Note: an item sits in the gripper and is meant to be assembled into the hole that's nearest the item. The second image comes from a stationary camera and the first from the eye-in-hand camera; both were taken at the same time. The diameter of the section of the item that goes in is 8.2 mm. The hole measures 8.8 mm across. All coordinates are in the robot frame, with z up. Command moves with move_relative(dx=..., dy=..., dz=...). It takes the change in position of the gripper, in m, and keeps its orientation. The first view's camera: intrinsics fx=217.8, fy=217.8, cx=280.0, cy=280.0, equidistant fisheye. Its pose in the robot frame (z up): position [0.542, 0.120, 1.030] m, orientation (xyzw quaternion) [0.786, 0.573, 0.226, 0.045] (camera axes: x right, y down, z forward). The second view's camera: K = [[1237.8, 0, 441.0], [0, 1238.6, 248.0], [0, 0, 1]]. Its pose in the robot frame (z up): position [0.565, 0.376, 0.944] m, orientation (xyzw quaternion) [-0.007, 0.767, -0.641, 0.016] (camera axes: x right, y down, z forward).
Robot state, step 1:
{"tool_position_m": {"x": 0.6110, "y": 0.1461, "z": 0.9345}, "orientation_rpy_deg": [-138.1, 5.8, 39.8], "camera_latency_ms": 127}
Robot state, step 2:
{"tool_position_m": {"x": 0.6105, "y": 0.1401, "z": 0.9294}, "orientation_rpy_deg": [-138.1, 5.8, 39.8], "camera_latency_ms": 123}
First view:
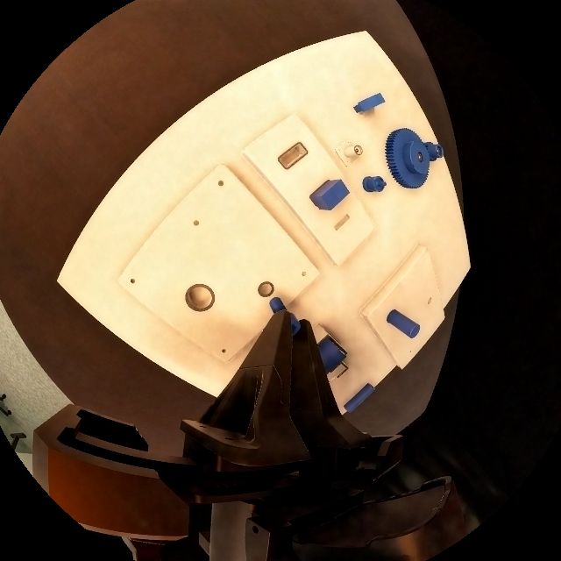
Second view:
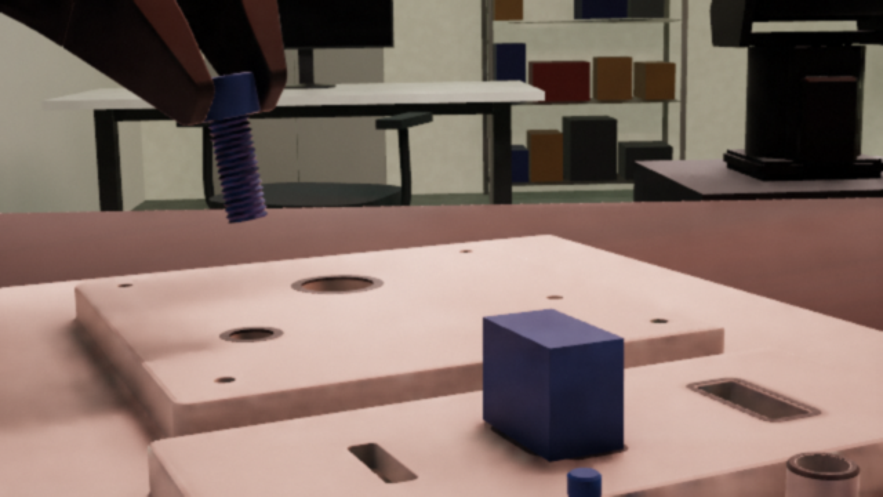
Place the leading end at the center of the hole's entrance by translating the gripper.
move_relative(dx=0.0003, dy=-0.0002, dz=-0.0232)
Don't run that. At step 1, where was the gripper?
{"x": 0.6110, "y": 0.1461, "z": 0.9345}
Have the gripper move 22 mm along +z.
move_relative(dx=0.0000, dy=0.0000, dz=0.0220)
